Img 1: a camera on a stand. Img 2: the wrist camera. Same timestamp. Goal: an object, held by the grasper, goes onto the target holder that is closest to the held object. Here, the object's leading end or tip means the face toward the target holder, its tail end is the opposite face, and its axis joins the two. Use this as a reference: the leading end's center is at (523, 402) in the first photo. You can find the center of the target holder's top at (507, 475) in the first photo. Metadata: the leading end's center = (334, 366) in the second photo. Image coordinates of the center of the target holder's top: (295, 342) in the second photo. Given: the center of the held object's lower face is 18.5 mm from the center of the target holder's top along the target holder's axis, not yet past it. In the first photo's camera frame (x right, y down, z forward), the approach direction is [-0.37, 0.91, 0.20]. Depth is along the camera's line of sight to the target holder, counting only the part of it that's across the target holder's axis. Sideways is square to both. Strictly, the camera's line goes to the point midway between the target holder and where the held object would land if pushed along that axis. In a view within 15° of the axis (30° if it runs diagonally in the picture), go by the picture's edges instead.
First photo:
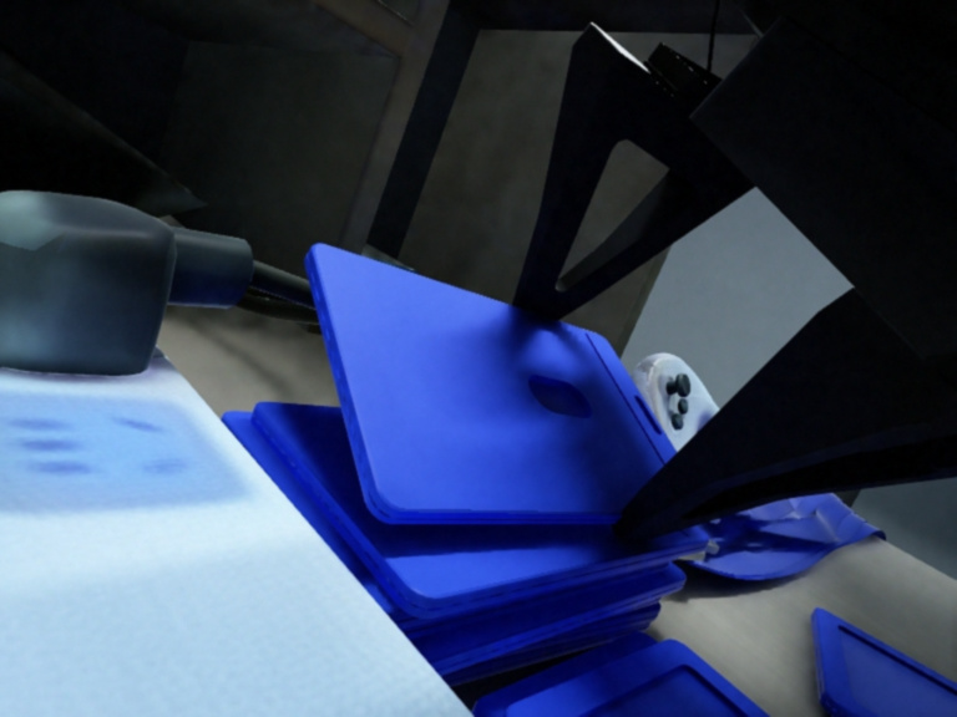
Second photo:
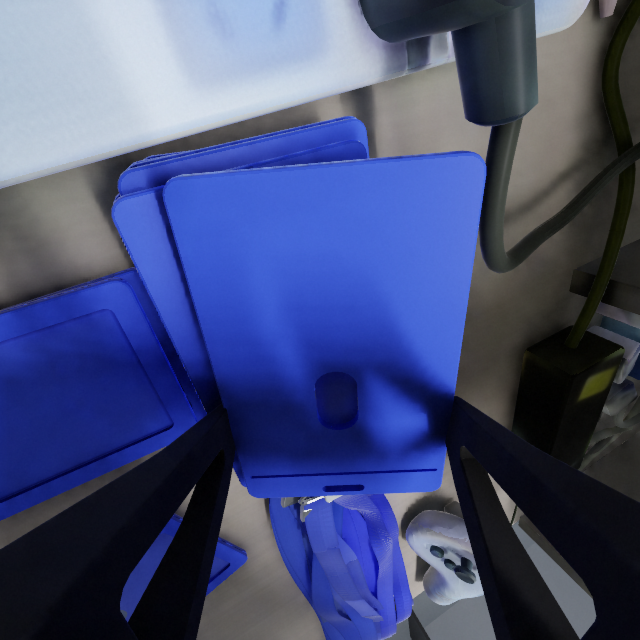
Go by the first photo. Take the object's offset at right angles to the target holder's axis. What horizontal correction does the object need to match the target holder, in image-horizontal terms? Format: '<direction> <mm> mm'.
right 4 mm

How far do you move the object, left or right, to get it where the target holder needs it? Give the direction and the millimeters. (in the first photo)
4 mm right

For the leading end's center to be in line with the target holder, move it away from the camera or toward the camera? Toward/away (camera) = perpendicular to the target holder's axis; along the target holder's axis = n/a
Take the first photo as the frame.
toward

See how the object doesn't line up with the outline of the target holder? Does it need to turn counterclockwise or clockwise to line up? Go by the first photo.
counterclockwise

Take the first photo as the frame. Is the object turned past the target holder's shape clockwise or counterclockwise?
clockwise

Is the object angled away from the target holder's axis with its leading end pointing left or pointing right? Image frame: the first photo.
left

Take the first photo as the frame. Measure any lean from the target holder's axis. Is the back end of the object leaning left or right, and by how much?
Right, 20°

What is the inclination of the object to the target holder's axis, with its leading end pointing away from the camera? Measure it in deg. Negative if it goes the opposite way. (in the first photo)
18

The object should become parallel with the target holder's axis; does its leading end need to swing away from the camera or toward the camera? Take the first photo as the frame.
toward

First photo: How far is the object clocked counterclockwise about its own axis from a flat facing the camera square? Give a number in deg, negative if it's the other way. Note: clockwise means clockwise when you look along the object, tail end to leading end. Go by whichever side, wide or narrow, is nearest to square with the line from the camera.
-35
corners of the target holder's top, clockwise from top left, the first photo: (246, 398), (543, 421), (718, 538), (421, 604)
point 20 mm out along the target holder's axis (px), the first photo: (538, 405)
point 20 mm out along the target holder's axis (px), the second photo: (321, 374)
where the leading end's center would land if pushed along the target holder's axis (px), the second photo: (309, 338)
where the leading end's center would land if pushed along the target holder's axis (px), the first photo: (496, 465)
